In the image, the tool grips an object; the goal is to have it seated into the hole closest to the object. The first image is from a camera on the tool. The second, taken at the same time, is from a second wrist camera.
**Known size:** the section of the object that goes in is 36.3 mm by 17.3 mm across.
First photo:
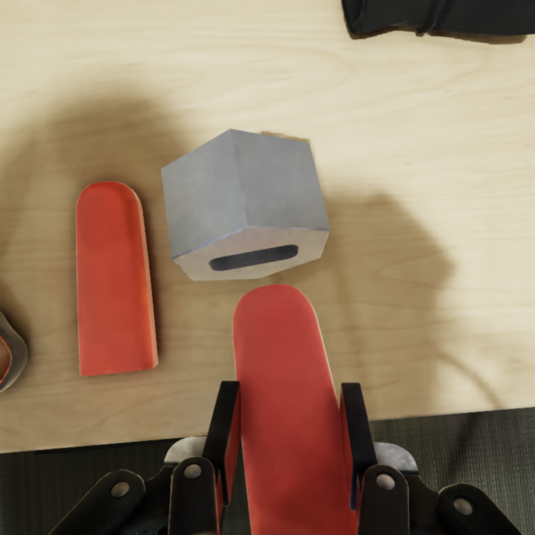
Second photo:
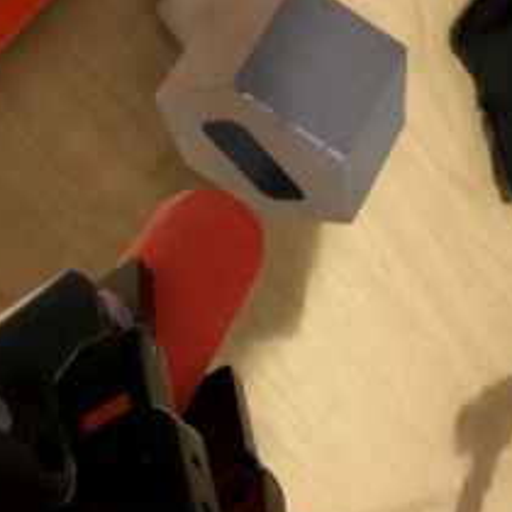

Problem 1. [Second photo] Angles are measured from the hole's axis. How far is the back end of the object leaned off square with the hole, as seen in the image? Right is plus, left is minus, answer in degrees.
-2°

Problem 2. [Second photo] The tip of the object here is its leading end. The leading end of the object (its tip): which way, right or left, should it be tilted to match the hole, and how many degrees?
Left, 2°

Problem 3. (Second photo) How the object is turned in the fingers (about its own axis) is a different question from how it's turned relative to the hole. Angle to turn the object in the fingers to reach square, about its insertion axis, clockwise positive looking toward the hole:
+7°

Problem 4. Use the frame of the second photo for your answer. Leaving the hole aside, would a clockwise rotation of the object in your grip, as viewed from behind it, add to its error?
No

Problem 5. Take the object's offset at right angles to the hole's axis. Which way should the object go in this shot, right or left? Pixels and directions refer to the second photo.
It should go left.

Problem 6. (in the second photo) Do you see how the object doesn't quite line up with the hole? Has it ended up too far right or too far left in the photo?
It's ended up too far right.

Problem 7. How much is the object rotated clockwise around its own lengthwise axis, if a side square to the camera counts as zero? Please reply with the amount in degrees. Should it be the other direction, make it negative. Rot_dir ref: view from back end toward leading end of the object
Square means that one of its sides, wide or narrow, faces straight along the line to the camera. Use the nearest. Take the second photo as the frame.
24

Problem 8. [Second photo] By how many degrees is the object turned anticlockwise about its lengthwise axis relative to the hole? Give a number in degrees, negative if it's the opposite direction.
10

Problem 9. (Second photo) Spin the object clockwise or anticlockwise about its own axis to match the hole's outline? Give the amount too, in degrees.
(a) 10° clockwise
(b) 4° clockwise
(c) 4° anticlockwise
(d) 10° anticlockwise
a

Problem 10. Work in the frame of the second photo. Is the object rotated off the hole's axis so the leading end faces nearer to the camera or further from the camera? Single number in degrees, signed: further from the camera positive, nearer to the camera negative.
0

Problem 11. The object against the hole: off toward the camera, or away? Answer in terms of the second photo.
away

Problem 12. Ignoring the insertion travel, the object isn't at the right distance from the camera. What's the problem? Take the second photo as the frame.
It's too far from the camera.
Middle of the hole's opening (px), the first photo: [254, 258]
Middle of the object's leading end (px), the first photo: [268, 287]
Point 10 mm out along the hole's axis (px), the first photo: [258, 280]
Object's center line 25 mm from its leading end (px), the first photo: [278, 344]
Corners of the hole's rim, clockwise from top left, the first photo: [206, 259], [299, 242], [297, 257], [214, 272]
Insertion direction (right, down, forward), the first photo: [-0.18, -0.95, 0.27]
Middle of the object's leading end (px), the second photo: [234, 204]
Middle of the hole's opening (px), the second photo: [253, 162]
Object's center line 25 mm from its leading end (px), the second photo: [192, 269]
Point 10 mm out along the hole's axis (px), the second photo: [238, 188]
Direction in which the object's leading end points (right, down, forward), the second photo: [0.52, -0.82, 0.25]
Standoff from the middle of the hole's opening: 13.3 mm
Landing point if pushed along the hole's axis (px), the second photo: [254, 170]
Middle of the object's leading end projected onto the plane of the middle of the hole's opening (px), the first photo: [263, 259]

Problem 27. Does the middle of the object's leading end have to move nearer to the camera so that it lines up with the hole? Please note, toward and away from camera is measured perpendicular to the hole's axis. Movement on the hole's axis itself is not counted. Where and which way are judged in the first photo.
Yes
